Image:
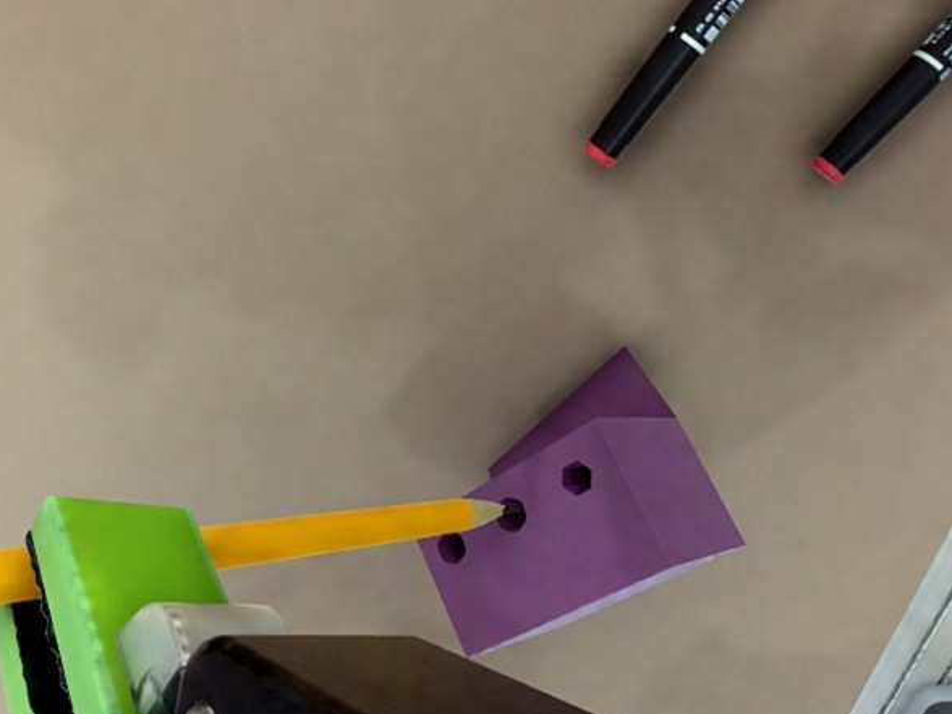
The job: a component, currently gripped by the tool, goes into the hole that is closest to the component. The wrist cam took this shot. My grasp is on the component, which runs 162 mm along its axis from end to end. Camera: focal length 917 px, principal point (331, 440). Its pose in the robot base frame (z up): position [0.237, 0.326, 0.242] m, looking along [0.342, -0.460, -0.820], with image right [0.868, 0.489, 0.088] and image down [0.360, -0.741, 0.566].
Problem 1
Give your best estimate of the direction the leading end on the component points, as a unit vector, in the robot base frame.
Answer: [0.83, 0.00, -0.56]

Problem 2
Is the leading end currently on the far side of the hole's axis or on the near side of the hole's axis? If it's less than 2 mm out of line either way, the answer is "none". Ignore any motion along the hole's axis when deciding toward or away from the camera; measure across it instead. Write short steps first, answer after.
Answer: Leading end at (521, 506), hole at (510, 514)
Gap along the axis ≈ 2.7 mm
Pushed straight in, it lands at (526, 505)
Its miss has a component of 17.3 px to the near side
Scale that way ≈ 3.49 px/mm
Offset = 17.3 / 3.49 = 5.0 mm
Answer: near side

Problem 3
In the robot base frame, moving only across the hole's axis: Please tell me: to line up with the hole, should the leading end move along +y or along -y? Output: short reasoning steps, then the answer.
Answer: Move toward the bottom of the picture ≈ 1.6 mm, along [0.44, -0.62, 0.65]
Move to the far side ≈ 5.0 mm, along [-0.34, -0.79, -0.51]
y: 1.6 × -0.62 + 5.0 × -0.79 = -4.9 mm
Answer: -y

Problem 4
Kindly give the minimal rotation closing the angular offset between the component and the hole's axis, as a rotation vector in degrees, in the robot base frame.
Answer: [0, 0, 0]

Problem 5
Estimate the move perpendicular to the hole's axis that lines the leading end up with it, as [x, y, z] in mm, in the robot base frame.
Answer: [-1.0, -4.9, -1.5]

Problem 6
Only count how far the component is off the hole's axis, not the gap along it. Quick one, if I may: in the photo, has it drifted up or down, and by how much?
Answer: Up, 1.6 mm

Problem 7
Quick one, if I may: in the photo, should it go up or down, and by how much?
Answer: Down, 1.6 mm
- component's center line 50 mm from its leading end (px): (396, 523)
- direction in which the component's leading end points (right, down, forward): [0.67, -0.02, 0.74]
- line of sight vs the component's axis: 31°
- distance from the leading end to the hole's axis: 5.2 mm
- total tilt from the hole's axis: 0°
